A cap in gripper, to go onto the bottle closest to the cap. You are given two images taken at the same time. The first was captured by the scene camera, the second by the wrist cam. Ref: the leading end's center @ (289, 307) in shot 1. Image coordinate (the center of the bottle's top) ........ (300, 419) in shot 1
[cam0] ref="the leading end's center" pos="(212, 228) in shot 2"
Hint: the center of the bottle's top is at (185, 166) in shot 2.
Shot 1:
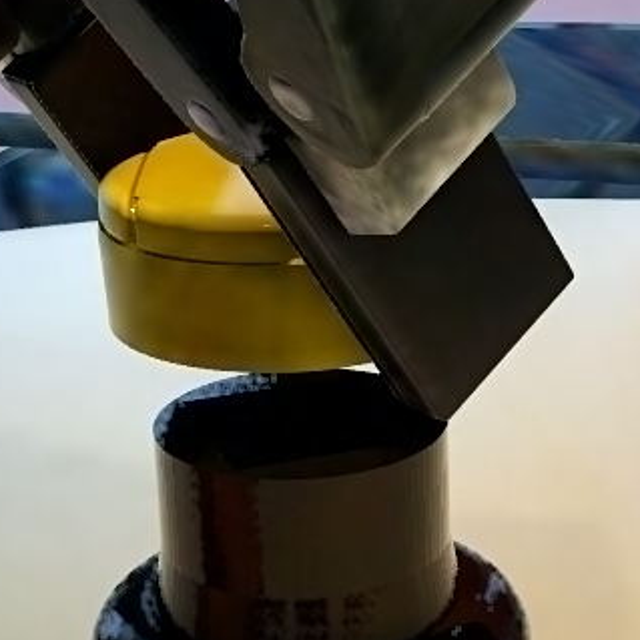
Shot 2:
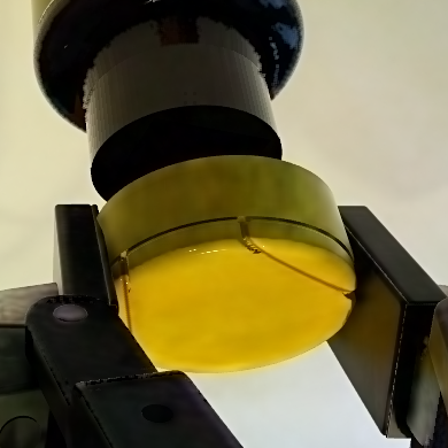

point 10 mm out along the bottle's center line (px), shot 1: (296, 332)
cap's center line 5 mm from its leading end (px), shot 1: (287, 264)
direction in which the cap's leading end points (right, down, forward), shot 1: [0.05, 0.96, 0.27]
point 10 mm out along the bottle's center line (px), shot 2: (193, 215)
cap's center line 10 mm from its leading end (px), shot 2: (221, 281)
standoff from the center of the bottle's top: 11.8 mm
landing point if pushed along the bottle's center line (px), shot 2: (202, 171)
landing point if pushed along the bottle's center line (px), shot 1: (293, 408)
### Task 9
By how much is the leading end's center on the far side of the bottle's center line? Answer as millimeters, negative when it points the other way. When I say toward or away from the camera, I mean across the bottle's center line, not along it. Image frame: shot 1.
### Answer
+3.4
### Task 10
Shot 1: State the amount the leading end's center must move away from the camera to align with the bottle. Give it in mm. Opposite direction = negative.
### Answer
-3.4
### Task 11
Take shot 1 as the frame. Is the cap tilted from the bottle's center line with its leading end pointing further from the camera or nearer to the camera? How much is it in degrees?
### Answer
1° further
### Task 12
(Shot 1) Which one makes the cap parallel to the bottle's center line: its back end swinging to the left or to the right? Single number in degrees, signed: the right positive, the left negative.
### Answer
0
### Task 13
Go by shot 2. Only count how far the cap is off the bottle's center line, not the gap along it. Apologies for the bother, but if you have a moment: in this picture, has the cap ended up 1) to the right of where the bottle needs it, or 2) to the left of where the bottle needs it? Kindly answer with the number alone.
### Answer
1
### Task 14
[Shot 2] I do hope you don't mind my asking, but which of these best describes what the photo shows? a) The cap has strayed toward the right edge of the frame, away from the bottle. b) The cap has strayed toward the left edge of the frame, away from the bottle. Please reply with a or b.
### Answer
a
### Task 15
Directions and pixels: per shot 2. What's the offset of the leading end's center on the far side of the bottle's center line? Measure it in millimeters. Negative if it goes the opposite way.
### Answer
+2.1
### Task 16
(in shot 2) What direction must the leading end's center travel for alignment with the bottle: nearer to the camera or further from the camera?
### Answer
nearer
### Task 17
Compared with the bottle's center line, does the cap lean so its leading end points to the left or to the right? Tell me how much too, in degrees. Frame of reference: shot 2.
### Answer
1° right
